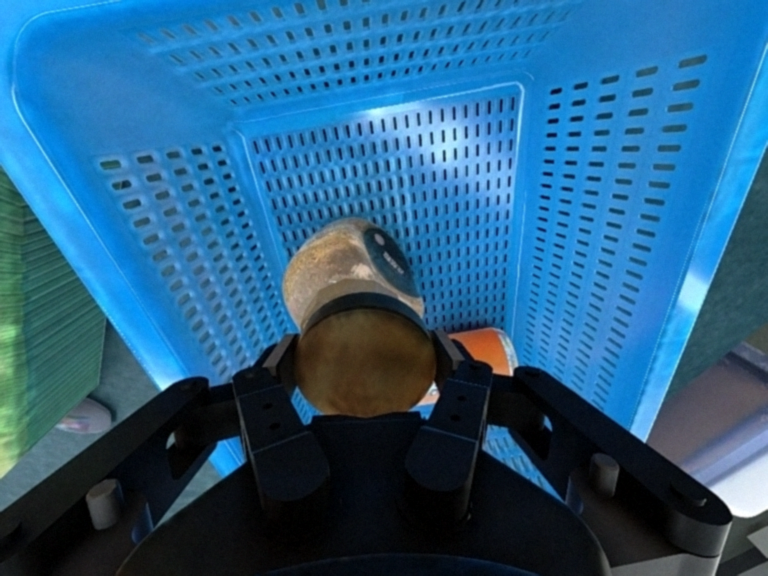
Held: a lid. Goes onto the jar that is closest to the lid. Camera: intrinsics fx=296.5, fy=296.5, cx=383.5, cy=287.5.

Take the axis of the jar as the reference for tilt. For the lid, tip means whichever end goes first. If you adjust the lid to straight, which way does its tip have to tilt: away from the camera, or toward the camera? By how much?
Toward the camera, 4.8 degrees

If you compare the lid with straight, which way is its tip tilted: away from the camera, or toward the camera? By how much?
Away from the camera, 4.8 degrees

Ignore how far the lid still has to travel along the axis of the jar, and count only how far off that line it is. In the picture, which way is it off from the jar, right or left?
right
